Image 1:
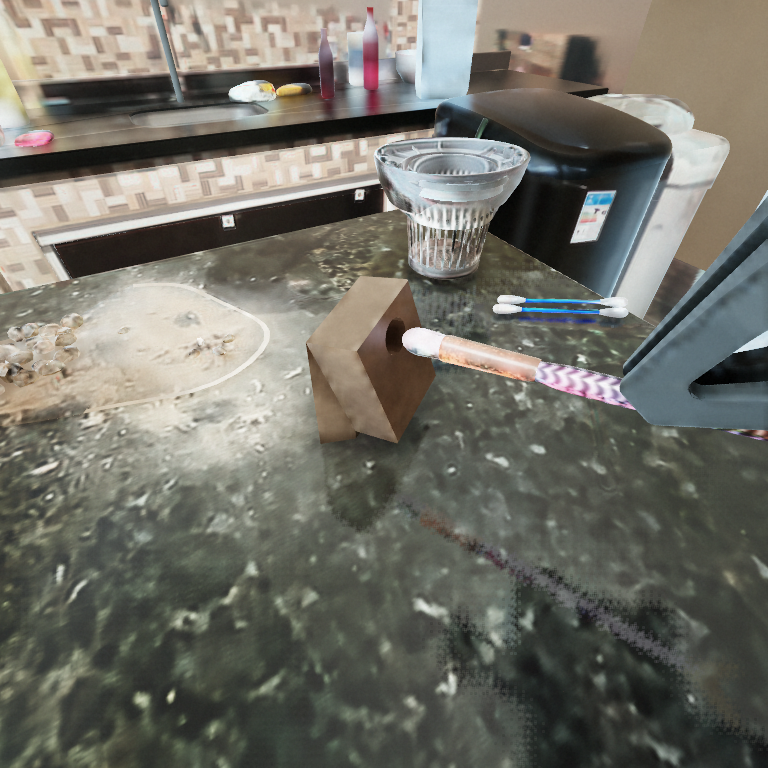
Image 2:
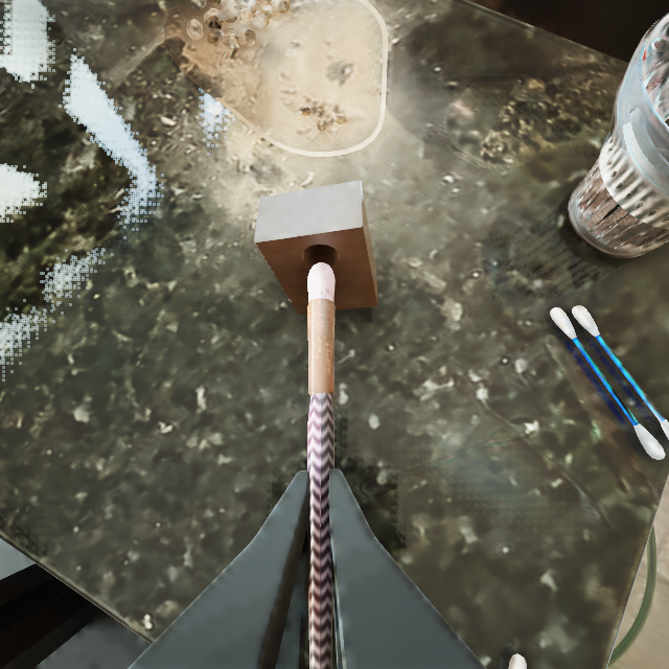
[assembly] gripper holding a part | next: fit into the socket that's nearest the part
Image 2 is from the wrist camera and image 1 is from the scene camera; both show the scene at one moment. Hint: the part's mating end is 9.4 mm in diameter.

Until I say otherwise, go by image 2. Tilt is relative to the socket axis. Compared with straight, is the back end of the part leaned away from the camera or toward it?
Away from the camera
